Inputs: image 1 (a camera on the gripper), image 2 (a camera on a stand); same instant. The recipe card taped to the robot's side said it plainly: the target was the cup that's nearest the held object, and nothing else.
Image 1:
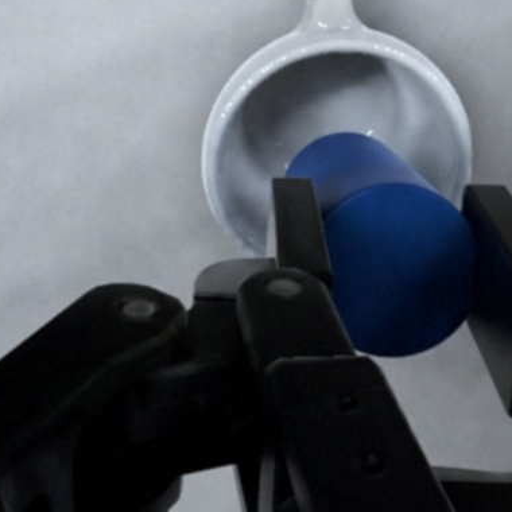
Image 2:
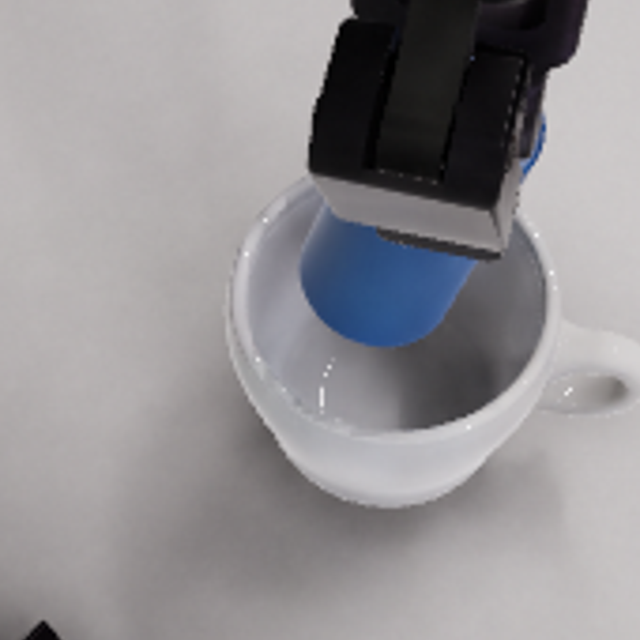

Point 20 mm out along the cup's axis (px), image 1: [353, 206]
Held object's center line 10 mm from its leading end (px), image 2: [388, 252]

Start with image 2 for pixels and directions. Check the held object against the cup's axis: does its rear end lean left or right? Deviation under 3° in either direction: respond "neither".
Right

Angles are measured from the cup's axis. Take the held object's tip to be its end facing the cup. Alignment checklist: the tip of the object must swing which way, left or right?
right
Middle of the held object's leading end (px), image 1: [345, 196]
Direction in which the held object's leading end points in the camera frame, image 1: [-0.03, -0.09, 1.00]
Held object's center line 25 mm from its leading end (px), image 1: [361, 221]
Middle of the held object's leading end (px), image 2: [375, 277]
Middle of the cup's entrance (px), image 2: [394, 294]

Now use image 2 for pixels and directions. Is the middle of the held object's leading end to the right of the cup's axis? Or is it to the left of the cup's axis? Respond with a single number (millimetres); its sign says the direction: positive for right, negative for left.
-3.8
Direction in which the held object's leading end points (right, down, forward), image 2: [-0.30, 0.47, 0.83]
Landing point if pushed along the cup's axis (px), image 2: [374, 292]

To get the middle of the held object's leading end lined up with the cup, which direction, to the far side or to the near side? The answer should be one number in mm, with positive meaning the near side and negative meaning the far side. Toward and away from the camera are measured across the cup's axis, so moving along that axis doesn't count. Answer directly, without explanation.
0.0
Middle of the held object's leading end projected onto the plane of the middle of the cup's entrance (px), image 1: [341, 185]

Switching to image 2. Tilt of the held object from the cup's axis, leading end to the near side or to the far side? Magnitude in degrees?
0.7° to the far side
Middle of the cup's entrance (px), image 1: [340, 170]
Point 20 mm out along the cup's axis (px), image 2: [399, 240]
